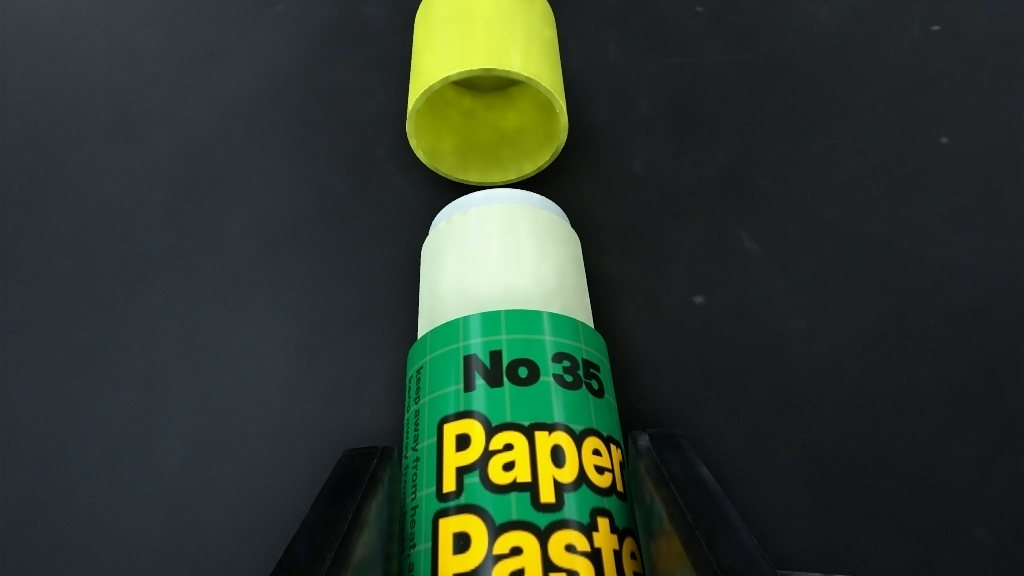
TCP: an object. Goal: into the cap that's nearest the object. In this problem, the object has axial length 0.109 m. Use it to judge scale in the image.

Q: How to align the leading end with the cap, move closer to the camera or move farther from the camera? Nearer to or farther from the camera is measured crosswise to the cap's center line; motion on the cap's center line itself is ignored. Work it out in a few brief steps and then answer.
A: Leading end at (500, 236), cap at (487, 134)
Gap along the axis ≈ 21.6 mm
Pushed straight in, it lands at (497, 143)
Its miss has a component of 9.6 px farther from the camera
Scale that way ≈ 3.77 px/mm
Offset = 9.6 / 3.77 = 2.5 mm
=> closer

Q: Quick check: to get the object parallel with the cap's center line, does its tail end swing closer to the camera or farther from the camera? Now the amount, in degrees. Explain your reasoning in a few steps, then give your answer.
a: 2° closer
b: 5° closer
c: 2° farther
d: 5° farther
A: If it were straight, the object would be seen about 55° from end-on
It's seen about 50° from end-on
Its tail end leans 55 - 50 = 5° closer to the camera, so its leading end points farther from the camera
=> d

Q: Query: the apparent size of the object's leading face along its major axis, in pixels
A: 143

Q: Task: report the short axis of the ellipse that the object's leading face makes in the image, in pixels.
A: 92

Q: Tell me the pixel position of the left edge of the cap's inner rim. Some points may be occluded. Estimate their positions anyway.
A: (414, 136)

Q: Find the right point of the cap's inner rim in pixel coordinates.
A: (561, 132)

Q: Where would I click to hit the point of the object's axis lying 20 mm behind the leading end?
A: (506, 335)

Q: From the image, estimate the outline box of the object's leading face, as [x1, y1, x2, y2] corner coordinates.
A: [428, 185, 571, 277]

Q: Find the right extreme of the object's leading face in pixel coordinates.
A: (571, 233)

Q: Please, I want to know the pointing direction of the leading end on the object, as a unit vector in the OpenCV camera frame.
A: [-0.06, -0.82, 0.57]

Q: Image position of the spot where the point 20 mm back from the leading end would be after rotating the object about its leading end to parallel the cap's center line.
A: (503, 341)

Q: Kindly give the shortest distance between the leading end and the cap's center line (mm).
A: 3.1
